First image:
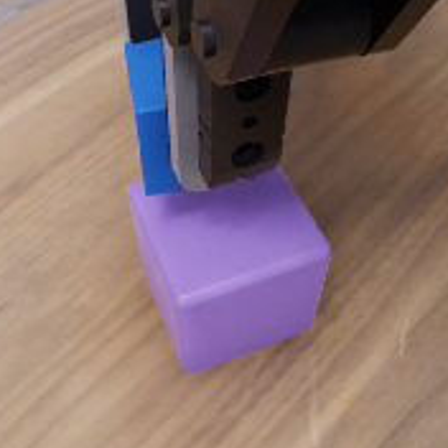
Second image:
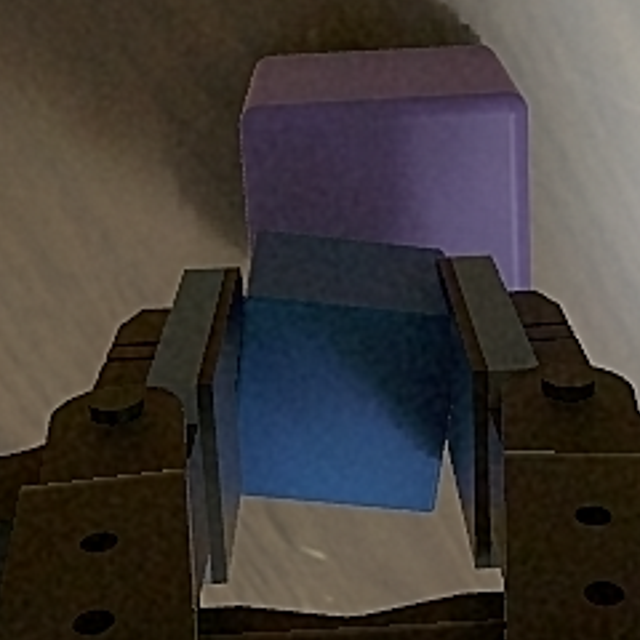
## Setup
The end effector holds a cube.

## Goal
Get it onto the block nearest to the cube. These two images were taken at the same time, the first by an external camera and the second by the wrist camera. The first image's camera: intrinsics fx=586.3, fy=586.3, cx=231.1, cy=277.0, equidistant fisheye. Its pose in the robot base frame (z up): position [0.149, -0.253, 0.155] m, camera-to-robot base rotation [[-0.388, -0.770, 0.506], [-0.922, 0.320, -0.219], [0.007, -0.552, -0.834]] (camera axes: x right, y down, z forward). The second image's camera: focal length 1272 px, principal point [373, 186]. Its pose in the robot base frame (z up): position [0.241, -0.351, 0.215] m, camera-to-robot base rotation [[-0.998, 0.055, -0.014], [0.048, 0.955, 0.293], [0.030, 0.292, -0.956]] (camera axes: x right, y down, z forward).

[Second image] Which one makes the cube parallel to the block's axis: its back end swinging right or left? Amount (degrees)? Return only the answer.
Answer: Left, 1°
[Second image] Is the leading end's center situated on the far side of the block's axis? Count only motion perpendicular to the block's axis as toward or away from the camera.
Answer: Yes
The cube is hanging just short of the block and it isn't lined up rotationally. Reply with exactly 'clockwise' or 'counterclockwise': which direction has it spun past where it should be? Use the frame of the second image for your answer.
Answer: clockwise
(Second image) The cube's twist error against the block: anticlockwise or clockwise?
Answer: The twist error is clockwise.
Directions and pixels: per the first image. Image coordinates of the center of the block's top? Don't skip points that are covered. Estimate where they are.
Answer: [225, 213]
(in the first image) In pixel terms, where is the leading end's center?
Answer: [191, 150]
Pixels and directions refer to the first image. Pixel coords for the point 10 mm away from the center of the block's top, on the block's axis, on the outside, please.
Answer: [225, 186]
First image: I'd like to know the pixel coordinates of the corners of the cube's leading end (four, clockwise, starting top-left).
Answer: [133, 123], [231, 109], [256, 180], [145, 197]
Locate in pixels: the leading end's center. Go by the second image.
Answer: [339, 325]
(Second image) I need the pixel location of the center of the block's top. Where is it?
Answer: [390, 241]
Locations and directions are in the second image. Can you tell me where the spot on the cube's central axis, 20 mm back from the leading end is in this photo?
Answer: [341, 390]
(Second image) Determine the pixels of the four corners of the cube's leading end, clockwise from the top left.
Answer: [255, 227], [444, 248], [418, 419], [236, 401]
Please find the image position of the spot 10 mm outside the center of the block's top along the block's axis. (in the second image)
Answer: [393, 265]
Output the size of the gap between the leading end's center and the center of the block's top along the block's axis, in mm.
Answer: 17.2 mm
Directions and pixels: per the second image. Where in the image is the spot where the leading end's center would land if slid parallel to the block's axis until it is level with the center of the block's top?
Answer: [338, 279]
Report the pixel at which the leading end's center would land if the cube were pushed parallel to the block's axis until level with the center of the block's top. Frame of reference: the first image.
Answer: [194, 198]
